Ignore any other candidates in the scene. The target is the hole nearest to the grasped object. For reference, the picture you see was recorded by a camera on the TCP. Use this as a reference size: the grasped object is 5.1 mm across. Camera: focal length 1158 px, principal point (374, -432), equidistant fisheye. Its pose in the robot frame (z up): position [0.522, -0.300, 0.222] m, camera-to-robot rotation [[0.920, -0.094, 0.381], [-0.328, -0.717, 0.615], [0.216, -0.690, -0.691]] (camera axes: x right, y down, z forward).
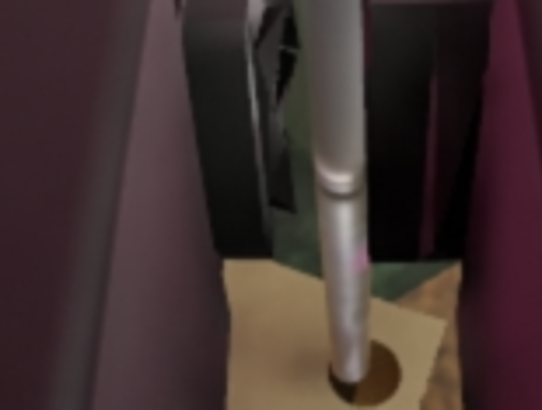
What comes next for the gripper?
Swing the grasped object's tail end 12° right and 7° down in the image, pivoting on its leading end. Move the grasped object 3.8 mm right. Then slide it straight in.

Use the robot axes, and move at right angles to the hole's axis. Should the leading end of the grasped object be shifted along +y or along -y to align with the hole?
-y

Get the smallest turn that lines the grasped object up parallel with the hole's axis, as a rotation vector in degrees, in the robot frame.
[10, 9, 0]

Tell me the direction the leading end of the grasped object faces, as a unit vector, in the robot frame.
[0.15, -0.18, -0.97]

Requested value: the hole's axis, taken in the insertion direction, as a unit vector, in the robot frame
[0.00, 0.00, -1.00]

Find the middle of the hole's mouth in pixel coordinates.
(364, 373)

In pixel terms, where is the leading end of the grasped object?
(350, 368)

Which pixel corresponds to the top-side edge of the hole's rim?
(365, 338)

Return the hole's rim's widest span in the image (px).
73

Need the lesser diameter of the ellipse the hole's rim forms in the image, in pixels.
68

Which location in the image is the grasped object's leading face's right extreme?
(368, 367)

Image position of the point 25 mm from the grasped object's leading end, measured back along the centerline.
(348, 327)

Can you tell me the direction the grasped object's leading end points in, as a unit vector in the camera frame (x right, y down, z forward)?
[-0.01, 0.79, 0.62]

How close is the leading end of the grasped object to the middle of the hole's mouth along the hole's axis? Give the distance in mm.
Unclear when looking along the axis: about 0 to 19 mm. A look from the side would help.

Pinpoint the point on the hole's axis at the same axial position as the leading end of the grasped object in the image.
(376, 368)

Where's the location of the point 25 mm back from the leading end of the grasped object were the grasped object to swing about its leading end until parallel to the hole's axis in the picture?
(390, 350)

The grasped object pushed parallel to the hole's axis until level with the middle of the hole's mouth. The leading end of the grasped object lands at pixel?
(339, 372)
